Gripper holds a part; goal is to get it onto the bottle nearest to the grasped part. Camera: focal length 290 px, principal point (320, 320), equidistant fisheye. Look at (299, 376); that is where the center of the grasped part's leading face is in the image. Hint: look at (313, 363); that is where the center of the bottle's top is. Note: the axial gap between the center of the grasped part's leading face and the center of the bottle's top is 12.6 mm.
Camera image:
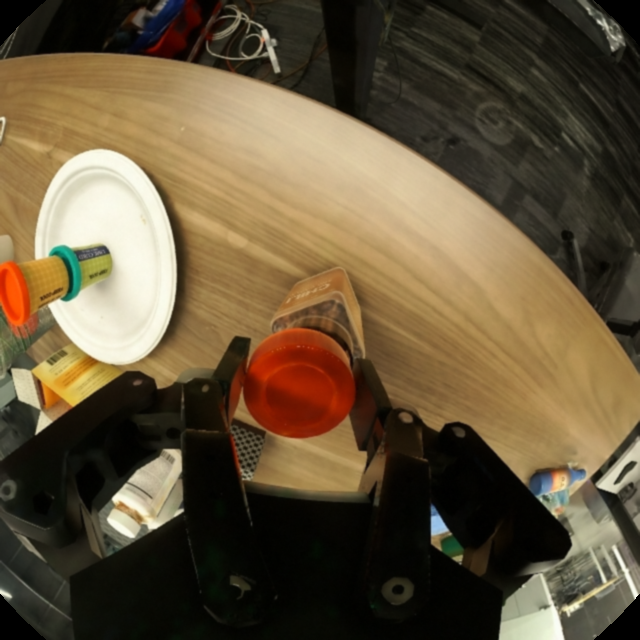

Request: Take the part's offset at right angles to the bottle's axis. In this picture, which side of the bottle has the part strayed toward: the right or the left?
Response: It has strayed toward the left.

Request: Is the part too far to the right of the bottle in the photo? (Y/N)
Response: N

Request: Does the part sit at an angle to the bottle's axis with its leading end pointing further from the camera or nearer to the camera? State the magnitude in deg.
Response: further, 5°

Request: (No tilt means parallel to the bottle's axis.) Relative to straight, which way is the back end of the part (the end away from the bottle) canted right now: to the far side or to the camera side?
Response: Camera side

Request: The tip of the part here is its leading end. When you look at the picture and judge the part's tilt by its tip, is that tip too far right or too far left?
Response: The tip is too far left.

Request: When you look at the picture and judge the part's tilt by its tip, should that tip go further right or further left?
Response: The tip should go further right.

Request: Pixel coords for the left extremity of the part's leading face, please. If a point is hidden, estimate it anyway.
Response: (248, 366)

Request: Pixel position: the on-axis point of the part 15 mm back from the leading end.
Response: (299, 395)

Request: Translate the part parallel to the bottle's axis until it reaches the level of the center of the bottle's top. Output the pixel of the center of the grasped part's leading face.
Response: (303, 362)
